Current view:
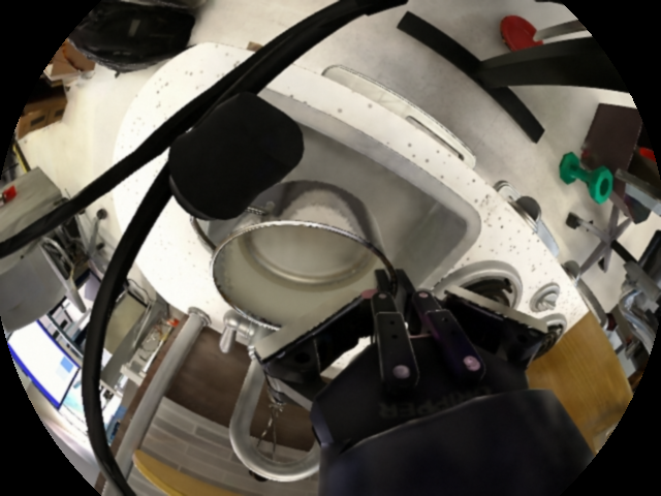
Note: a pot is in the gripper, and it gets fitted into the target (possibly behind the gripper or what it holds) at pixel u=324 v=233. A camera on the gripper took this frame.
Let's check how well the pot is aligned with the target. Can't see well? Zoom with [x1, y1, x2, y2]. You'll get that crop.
[130, 0, 540, 410]
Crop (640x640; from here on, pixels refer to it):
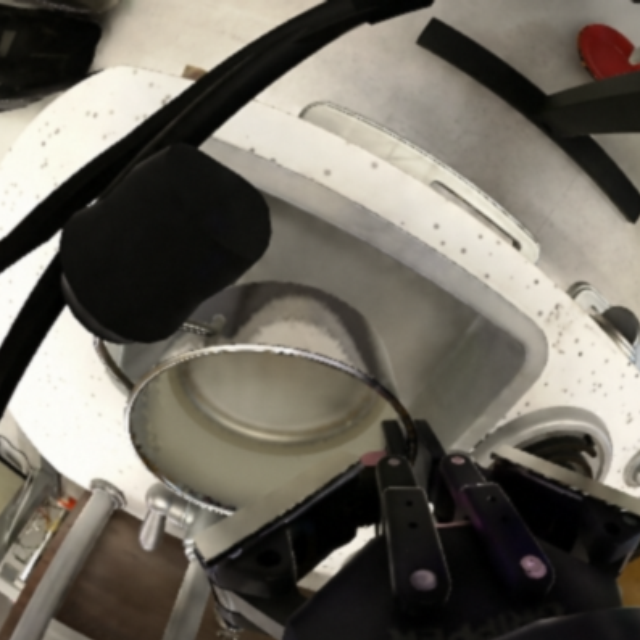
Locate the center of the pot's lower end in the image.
(279, 369)
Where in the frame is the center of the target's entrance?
(303, 364)
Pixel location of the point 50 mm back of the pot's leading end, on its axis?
(269, 442)
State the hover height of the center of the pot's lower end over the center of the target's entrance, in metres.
0.012 m
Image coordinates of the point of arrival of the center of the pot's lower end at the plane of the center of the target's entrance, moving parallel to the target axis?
(284, 359)
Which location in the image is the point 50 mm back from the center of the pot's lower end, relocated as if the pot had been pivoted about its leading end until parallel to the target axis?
(256, 427)
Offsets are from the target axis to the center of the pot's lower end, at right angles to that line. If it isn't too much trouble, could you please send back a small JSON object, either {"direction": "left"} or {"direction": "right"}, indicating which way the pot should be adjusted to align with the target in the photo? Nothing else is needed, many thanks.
{"direction": "right"}
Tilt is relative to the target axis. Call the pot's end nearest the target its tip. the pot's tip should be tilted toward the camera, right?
no
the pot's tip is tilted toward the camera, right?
yes
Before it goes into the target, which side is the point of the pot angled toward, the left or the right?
It's angled toward the left.
